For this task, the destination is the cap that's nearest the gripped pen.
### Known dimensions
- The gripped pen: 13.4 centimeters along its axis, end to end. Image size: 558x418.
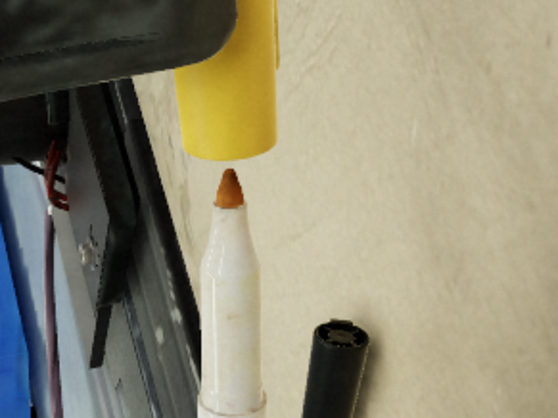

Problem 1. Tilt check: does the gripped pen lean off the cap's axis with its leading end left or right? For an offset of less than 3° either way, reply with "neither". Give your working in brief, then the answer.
Leading end at (229, 169)
30 mm back along its center line: (232, 375)
If it were straight, that would be at (245, 363)
The difference has a component of 13.8 px left
At about 7.16 px/mm, that's 13.8 / 7.16 = 1.9 mm
Its rear end leans asin(1.9 / 30) = 4° that way, so its leading end points right
Final answer: right
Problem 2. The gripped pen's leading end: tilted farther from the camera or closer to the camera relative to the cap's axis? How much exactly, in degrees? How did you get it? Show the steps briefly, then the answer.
Leading end at (229, 169)
30 mm back along its center line: (232, 375)
If it were straight, that would be at (245, 363)
The difference has a component of 11.1 px closer to the camera
At about 4.26 px/mm, that's 11.1 / 4.26 = 2.6 mm
Its rear end leans asin(2.6 / 30) = 5° that way, so its leading end points farther from the camera
Final answer: 5° farther
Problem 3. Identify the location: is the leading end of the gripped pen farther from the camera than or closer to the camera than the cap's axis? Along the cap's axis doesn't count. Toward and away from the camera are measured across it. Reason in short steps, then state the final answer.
Leading end at (229, 169), cap at (230, 142)
Gap along the axis ≈ 6.9 mm
Pushed straight in, it lands at (225, 117)
Its miss has a component of 24.8 px farther from the camera
Scale that way ≈ 3.17 px/mm
Offset = 24.8 / 3.17 = 7.8 mm
Final answer: farther
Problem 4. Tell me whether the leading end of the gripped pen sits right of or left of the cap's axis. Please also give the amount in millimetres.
0.3 mm left
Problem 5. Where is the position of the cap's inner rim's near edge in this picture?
(231, 158)
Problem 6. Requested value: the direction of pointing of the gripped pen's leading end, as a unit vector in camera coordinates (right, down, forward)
[-0.01, -0.83, -0.55]
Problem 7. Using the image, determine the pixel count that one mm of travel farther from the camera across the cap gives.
3.4
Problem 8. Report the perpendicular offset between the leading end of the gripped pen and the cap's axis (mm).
7.9
